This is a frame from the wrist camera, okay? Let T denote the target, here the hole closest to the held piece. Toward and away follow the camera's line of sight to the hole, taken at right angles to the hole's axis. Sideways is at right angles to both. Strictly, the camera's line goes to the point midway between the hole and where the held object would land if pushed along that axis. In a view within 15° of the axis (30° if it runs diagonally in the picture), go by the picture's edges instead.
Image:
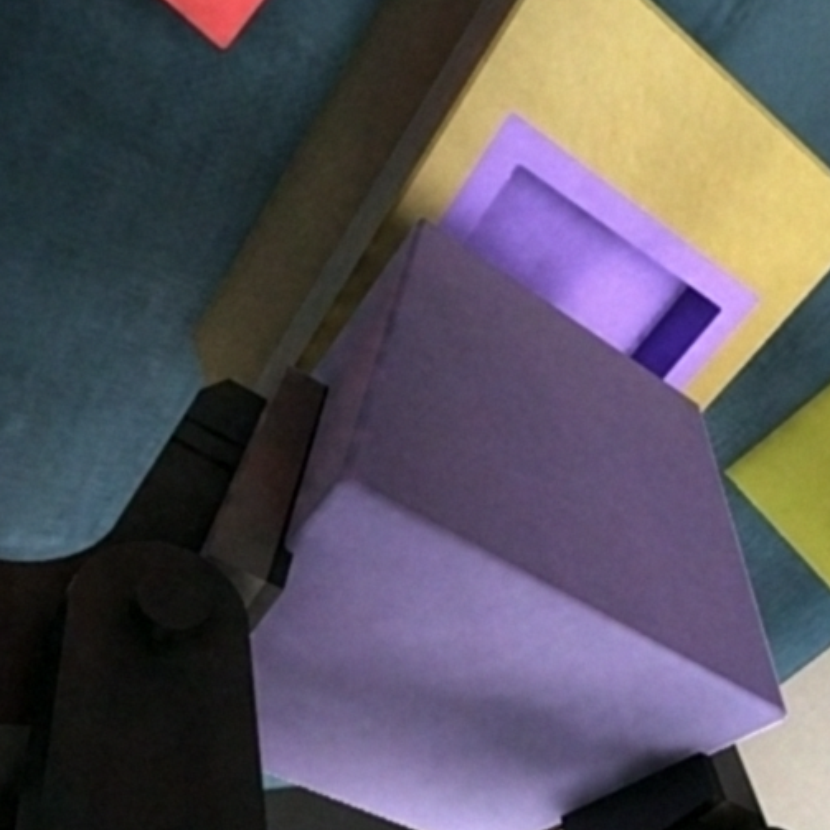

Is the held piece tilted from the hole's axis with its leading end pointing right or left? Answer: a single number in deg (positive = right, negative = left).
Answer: 18

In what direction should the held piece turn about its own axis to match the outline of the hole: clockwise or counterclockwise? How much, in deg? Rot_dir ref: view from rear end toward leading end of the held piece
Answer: clockwise, 1°

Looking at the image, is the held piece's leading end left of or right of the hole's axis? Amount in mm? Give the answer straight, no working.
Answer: left, 17 mm

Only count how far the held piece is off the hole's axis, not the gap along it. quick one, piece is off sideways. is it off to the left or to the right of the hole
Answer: to the left

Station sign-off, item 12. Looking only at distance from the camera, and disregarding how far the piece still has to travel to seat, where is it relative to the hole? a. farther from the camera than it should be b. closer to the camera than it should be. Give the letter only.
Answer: b

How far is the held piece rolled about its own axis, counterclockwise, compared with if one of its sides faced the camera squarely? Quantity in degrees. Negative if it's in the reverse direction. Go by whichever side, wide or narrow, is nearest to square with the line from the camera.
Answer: -30

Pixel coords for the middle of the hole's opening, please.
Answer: (541, 357)

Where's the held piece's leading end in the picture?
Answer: (468, 424)

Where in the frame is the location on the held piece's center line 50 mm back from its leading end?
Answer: (434, 722)

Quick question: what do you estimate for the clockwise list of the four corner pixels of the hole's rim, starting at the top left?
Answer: (517, 162), (723, 308), (559, 500), (354, 407)

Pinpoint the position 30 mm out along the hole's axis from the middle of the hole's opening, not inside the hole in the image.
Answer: (601, 447)

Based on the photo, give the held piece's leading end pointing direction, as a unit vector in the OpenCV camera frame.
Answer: [0.10, -0.63, 0.77]

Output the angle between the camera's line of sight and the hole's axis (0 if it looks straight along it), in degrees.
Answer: 33°

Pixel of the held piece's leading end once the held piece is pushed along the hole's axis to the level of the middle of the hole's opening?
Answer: (444, 366)

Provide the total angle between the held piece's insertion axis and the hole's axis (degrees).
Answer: 18°
